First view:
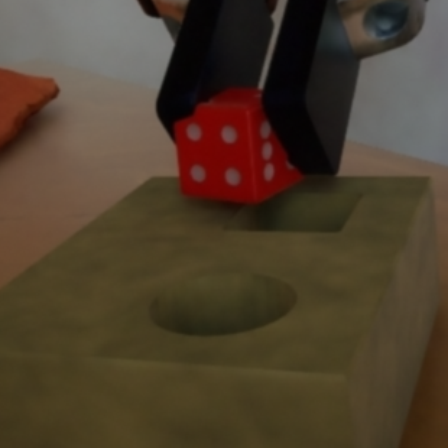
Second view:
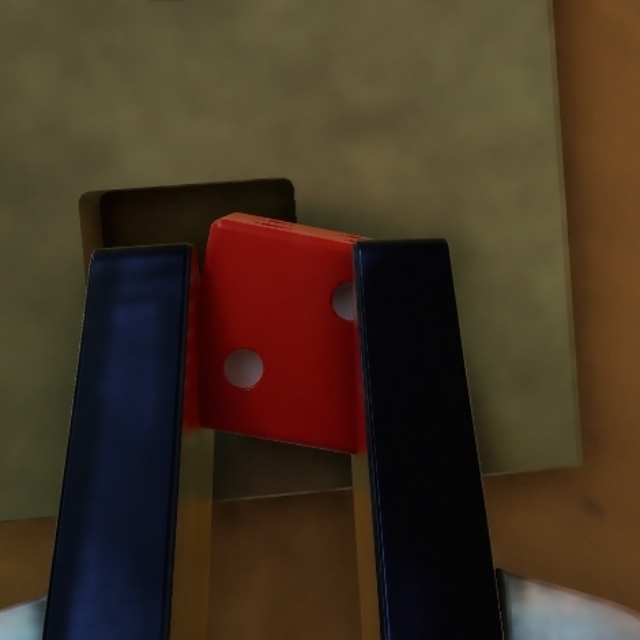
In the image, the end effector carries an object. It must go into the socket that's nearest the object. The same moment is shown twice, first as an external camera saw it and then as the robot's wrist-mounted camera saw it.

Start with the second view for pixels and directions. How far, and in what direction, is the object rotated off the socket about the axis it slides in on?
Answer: 16 degrees clockwise
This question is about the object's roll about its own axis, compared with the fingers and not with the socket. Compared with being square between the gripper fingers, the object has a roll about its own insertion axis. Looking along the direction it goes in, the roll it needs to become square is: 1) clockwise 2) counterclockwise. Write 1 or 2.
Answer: 2
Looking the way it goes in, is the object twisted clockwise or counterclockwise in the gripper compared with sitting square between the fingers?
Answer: It's twisted clockwise in the gripper.
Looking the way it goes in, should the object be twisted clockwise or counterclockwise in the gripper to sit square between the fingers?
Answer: It should be twisted counterclockwise in the gripper.
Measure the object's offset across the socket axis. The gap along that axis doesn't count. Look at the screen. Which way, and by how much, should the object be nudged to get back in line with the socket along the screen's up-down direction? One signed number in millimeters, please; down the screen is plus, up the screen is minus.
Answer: -1.9 mm
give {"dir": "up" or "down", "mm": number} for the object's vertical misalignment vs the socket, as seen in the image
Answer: {"dir": "down", "mm": 1.9}
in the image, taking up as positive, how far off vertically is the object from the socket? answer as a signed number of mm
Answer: -1.9 mm
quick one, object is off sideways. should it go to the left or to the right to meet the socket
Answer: to the left
